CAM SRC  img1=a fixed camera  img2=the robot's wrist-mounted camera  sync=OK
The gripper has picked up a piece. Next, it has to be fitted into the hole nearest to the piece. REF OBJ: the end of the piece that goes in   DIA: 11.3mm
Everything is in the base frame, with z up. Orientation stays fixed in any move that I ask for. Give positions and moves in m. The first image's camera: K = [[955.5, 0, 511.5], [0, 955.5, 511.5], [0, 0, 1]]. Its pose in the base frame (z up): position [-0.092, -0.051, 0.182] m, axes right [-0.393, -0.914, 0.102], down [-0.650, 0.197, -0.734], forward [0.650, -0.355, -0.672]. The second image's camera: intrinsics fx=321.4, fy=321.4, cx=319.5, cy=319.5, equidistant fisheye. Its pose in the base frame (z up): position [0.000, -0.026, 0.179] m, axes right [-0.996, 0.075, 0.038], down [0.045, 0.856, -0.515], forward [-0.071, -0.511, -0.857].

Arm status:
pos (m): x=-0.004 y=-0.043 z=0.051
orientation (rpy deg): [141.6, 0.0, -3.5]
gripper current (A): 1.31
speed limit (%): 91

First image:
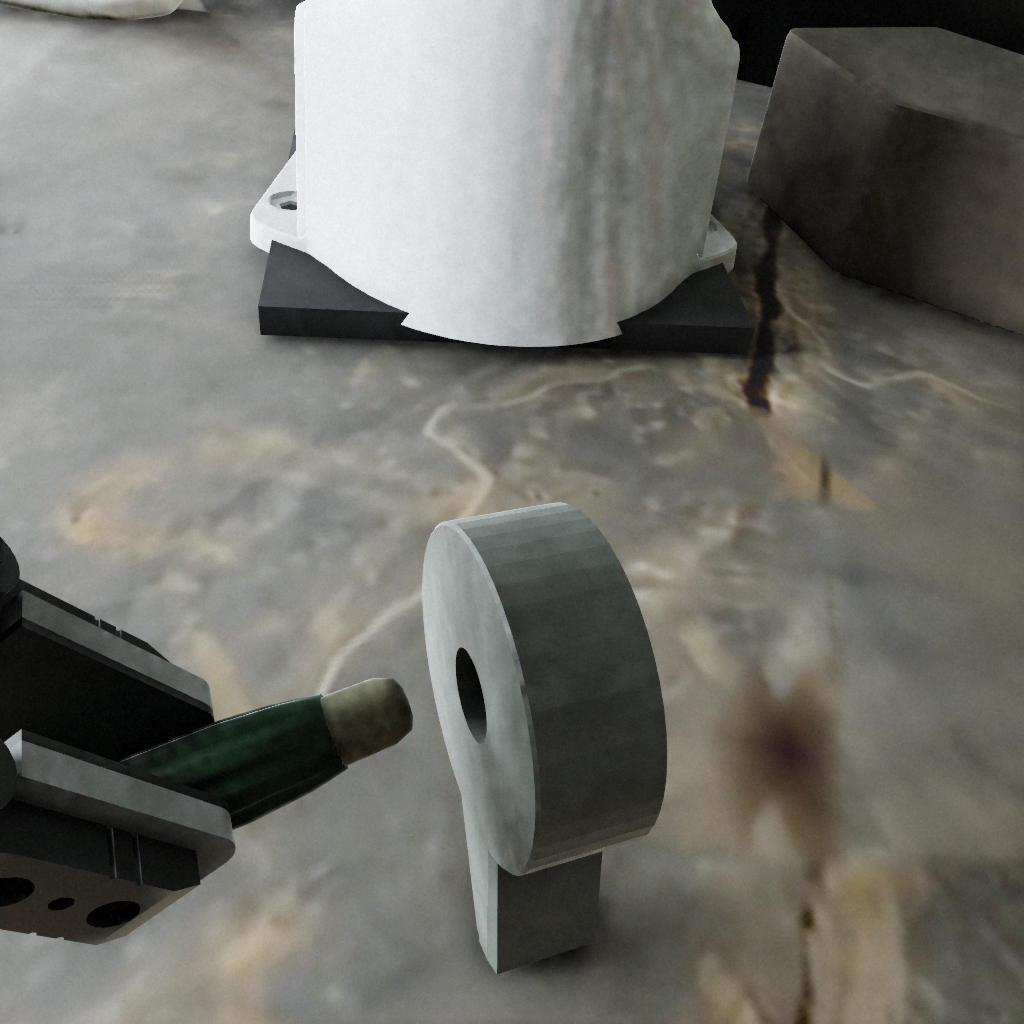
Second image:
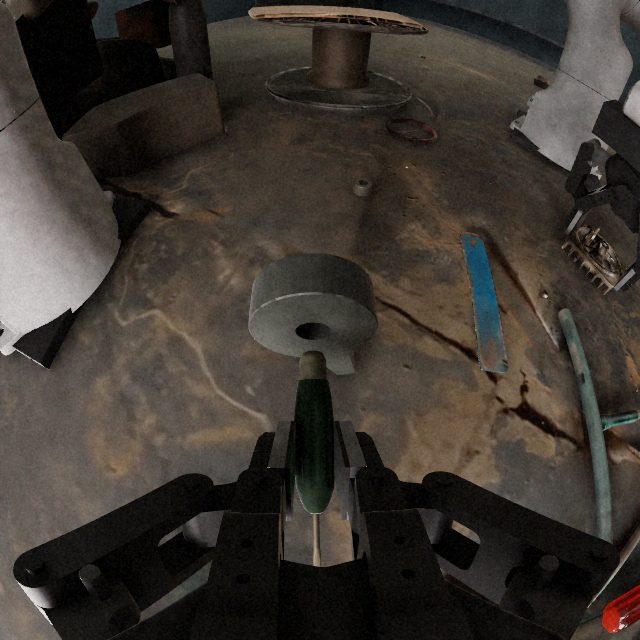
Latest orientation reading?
[141.6, 0.0, -3.5]
